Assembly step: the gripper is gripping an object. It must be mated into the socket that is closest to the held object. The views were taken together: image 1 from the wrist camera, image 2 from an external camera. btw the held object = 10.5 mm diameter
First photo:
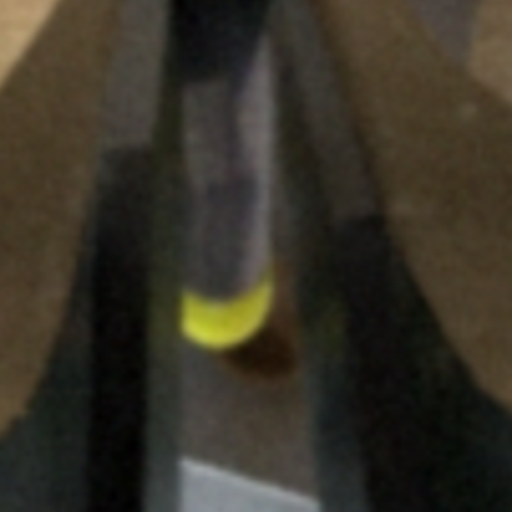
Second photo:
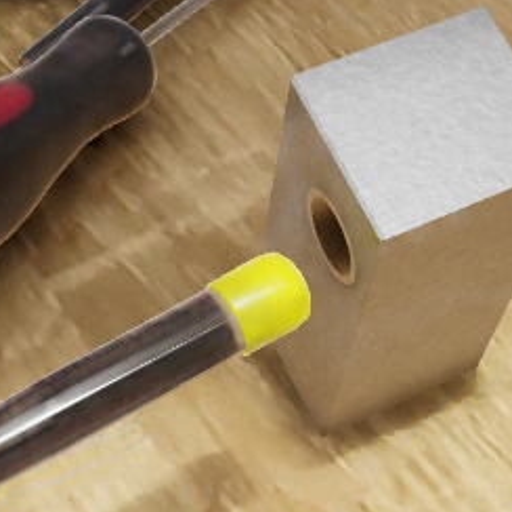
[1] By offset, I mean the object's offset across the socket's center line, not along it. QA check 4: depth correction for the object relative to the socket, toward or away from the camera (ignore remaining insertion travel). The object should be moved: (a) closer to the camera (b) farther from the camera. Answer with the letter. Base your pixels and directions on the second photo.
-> b

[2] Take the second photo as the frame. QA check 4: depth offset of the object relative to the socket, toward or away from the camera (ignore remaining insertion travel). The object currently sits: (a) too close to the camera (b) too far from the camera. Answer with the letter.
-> a

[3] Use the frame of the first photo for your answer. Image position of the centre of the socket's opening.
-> (264, 321)

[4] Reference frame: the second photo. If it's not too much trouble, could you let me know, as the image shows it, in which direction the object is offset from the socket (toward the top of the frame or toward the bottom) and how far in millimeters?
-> Toward the bottom of the frame, 3.8 mm

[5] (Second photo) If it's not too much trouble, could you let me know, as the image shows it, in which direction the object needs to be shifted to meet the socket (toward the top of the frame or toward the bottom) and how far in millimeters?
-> Toward the top of the frame, 3.8 mm

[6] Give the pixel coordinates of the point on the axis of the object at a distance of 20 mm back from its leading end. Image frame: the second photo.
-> (162, 355)

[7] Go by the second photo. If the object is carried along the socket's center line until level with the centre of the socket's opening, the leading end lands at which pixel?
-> (351, 259)

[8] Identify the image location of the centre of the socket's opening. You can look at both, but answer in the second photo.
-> (330, 236)

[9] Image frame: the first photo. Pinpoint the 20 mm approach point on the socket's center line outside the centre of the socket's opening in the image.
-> (294, 241)

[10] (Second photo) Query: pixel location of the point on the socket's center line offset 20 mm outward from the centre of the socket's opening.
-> (194, 291)

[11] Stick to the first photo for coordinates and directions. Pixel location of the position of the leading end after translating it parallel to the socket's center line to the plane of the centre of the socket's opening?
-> (209, 334)

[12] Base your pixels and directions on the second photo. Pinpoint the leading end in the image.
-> (295, 282)

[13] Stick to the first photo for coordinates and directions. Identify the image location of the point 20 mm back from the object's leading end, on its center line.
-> (218, 216)

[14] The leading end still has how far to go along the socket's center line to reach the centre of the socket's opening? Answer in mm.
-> 8.3 mm

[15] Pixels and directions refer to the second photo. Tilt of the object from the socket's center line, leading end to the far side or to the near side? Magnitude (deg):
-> far side, 5 degrees

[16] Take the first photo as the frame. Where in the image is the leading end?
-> (219, 302)

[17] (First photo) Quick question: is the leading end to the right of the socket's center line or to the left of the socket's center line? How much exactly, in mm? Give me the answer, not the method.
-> left, 5.1 mm
